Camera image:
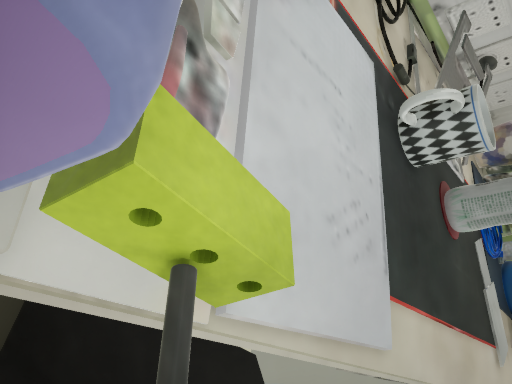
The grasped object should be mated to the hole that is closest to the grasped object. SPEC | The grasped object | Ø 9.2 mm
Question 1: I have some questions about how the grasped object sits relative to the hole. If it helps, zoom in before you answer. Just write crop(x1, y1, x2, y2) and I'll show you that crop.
crop(80, 200, 250, 370)
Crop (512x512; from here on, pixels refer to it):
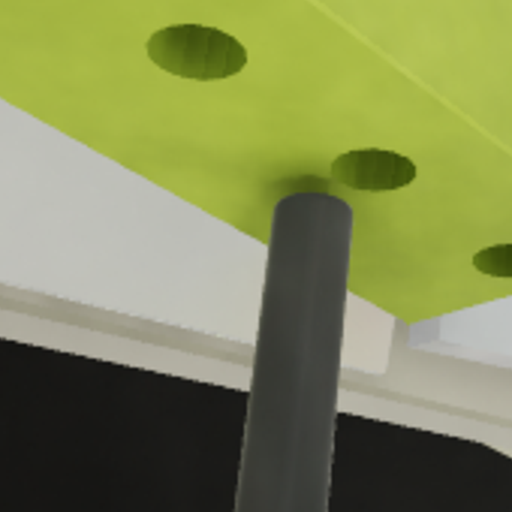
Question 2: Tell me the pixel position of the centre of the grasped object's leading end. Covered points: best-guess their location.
[314, 206]
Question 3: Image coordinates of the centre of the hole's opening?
[373, 170]
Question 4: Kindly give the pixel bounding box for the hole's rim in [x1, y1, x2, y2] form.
[330, 148, 416, 191]
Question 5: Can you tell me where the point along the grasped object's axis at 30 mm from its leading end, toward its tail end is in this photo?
[284, 479]
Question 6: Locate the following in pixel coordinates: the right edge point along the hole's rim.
[417, 173]
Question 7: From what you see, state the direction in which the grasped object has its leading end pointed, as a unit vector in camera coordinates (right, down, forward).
[0.00, -0.81, 0.59]
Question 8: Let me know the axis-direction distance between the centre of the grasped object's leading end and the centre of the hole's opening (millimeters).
3 mm
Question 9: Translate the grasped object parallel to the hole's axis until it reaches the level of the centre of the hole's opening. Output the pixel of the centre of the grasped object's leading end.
[316, 184]
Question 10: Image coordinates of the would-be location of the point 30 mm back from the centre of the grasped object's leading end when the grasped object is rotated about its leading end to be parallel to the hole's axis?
[286, 476]
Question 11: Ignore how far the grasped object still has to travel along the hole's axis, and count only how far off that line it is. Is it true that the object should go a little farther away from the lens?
No
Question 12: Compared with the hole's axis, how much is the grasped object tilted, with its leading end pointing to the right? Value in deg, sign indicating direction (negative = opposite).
0.3
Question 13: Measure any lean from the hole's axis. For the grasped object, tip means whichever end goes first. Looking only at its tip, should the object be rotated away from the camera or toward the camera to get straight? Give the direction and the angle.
Away from the camera, 2.1°
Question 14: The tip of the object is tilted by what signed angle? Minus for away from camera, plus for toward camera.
+2.1°
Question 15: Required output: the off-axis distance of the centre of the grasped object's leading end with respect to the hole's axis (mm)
8 mm
